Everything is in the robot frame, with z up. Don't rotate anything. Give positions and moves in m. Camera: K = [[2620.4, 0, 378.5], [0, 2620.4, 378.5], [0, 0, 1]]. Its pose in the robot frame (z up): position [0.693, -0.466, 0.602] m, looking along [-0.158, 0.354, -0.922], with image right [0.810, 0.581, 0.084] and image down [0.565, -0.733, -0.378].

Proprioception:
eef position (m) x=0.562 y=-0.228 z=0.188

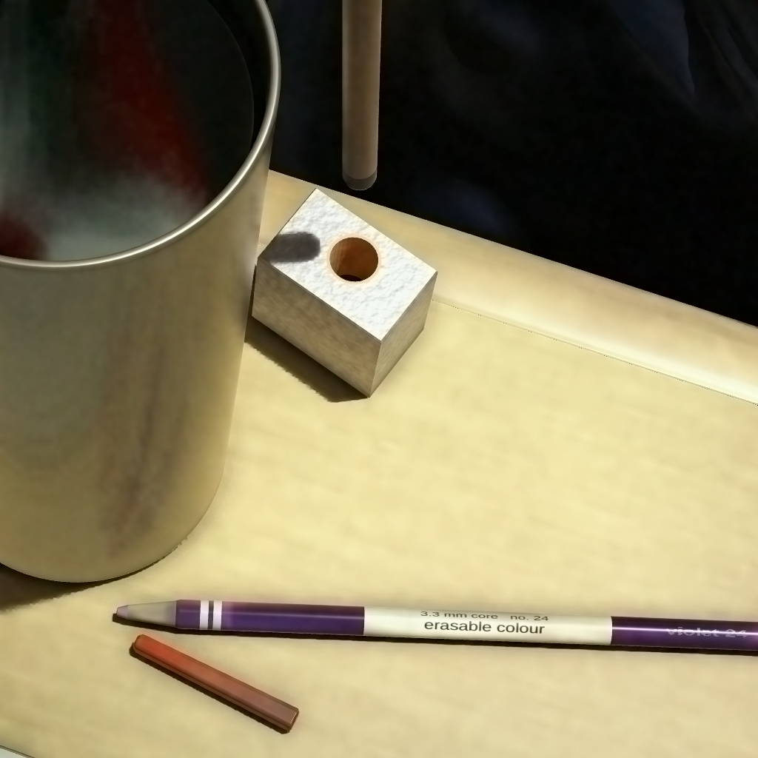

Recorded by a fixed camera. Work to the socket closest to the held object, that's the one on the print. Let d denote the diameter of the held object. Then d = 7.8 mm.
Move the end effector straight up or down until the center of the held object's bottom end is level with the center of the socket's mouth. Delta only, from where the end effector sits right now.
x=0.000 y=0.000 z=-0.036

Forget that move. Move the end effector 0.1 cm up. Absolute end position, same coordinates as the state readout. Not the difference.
x=0.562 y=-0.228 z=0.189
